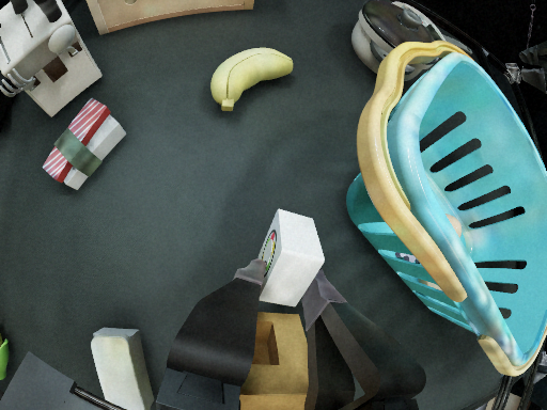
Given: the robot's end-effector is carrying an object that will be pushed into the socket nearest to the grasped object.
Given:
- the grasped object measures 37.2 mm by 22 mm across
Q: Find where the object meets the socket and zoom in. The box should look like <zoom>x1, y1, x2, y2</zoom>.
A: <zoom>150, 160, 400, 410</zoom>
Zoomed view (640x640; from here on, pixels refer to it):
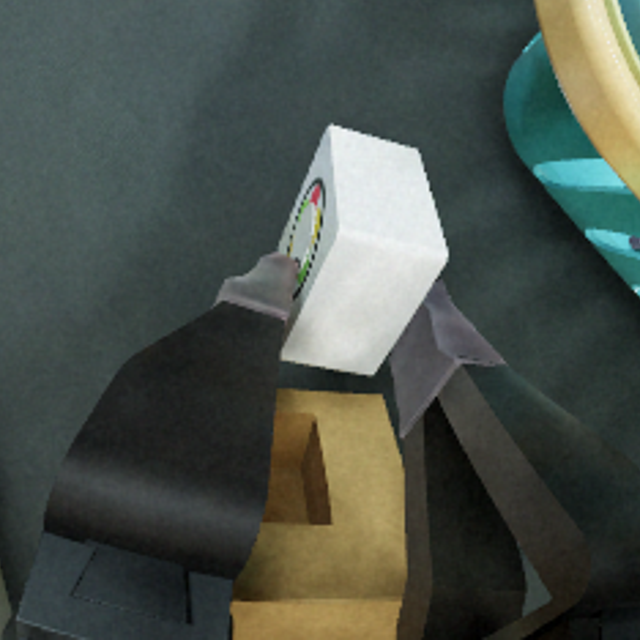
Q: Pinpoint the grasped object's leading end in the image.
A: (321, 308)
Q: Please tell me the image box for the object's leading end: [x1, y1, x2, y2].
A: [275, 245, 371, 379]
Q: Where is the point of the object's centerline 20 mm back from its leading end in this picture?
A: (352, 246)
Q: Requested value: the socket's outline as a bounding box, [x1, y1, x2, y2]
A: [229, 406, 334, 525]
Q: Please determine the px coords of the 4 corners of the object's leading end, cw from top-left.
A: (278, 245), (357, 263), (371, 379), (275, 361)
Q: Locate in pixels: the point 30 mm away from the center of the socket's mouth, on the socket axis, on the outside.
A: (298, 369)
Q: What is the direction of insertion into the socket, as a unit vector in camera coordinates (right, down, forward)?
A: [-0.18, 0.95, 0.26]
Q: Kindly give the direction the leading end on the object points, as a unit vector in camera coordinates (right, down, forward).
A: [-0.33, 0.83, 0.46]
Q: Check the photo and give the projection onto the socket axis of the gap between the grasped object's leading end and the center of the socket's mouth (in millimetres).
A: 36
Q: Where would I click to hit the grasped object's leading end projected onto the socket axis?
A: (303, 347)
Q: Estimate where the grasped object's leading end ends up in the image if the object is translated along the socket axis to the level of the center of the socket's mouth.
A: (295, 419)
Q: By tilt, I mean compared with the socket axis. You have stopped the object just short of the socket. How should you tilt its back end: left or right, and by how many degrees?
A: Left, 10°
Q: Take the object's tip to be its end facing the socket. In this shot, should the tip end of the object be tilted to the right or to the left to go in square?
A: It should be tilted to the right.
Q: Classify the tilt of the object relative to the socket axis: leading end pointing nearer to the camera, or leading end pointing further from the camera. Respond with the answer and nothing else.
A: further
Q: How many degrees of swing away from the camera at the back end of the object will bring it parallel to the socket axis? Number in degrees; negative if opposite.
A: +12
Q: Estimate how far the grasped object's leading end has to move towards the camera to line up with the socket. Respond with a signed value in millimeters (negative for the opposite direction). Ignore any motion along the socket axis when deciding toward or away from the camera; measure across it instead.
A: +17
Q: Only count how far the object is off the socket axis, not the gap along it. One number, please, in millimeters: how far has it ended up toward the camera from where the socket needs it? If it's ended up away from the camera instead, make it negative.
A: -17 mm
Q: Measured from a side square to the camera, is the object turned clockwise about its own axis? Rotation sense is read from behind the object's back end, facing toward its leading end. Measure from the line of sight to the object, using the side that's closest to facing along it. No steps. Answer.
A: no
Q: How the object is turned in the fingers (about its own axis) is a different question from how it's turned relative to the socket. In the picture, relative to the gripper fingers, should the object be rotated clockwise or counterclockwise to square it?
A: It should be rotated clockwise.
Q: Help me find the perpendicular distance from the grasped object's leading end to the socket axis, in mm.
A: 17
